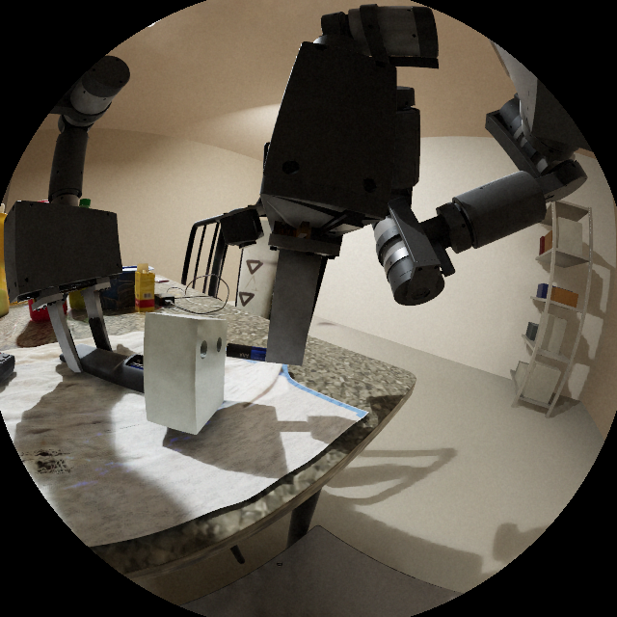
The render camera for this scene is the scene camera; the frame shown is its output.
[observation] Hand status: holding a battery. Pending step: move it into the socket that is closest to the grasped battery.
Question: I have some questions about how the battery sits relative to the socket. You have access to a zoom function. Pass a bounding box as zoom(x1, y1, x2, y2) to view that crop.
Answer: zoom(190, 290, 290, 390)
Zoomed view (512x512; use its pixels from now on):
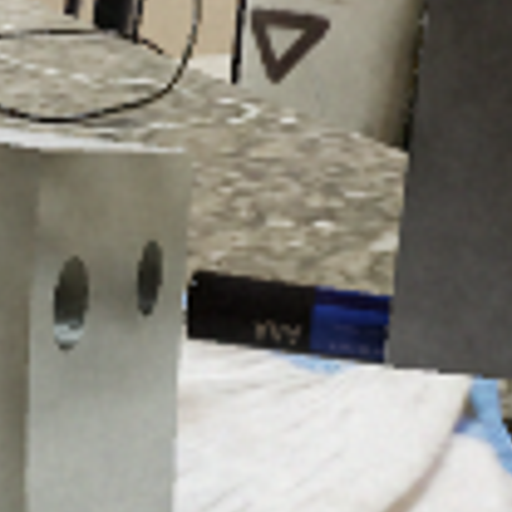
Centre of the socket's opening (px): (149, 278)
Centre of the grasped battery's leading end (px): (188, 303)
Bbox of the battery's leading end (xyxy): [181, 267, 195, 339]
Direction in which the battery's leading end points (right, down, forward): [-0.97, -0.14, -0.18]
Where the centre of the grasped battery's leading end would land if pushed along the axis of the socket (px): (142, 297)
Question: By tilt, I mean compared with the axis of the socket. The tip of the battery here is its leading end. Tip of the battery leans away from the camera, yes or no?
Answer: No
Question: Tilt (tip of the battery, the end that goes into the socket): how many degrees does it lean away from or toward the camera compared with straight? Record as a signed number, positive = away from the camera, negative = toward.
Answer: -7°
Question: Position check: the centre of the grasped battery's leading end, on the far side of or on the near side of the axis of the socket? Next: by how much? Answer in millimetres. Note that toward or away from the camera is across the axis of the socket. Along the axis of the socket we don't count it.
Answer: Unclear from this view: probably between 8.0 mm to the near side and 2.0 mm to the far side. A closer look or another angle would help.
